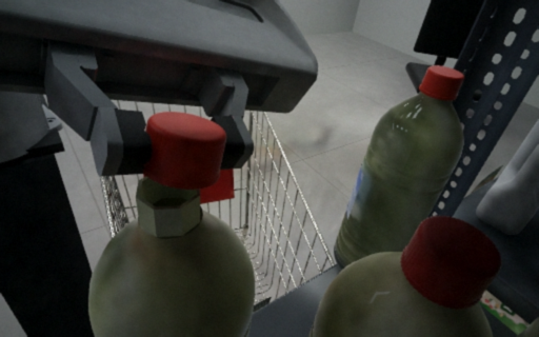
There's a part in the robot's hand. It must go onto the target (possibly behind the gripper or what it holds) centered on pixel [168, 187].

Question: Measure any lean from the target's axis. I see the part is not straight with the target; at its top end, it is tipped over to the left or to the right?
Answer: It is tipped to the right.
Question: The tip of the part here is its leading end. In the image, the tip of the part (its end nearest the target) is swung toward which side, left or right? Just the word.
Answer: left
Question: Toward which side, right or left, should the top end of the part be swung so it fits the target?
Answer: left
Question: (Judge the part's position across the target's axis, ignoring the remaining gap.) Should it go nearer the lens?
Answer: Yes
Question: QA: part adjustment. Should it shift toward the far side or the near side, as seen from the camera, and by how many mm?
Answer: Near side, 4 mm
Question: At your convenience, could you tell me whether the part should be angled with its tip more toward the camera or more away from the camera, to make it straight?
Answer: Away
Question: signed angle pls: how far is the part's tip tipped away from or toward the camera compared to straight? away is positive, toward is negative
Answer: -10°
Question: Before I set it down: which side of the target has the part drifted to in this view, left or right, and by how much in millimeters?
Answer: Right, 5 millimeters
